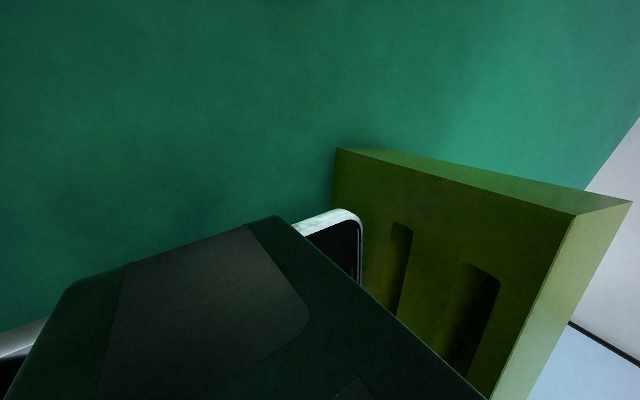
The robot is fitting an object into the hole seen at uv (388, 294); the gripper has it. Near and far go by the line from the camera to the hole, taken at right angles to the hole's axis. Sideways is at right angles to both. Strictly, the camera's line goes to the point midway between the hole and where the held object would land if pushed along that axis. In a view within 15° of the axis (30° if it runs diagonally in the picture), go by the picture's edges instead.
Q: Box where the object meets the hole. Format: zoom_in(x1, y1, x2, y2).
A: zoom_in(190, 60, 530, 400)
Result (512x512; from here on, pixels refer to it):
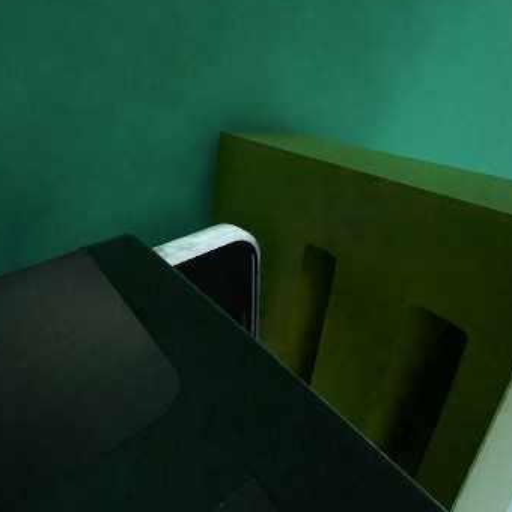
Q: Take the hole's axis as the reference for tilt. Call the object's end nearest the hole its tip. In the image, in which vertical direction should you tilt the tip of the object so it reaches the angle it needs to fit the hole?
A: Down
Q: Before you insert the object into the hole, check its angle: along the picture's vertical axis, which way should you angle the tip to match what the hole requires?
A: Down
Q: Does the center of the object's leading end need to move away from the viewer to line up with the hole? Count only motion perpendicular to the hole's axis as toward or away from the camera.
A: No
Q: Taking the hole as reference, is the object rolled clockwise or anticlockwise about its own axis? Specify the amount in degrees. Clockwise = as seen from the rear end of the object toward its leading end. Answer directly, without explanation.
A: Clockwise, 1°
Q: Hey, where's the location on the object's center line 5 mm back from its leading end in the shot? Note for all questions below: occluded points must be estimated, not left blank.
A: (241, 313)
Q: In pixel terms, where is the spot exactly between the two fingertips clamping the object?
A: (42, 379)
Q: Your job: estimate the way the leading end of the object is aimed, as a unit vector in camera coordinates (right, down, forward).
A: [0.83, -0.27, 0.48]
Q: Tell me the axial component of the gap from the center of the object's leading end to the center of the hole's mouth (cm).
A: 0.57 cm
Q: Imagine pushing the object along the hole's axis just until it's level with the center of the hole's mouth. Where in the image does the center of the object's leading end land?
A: (264, 305)
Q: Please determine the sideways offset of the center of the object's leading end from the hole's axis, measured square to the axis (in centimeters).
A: 2.14 cm
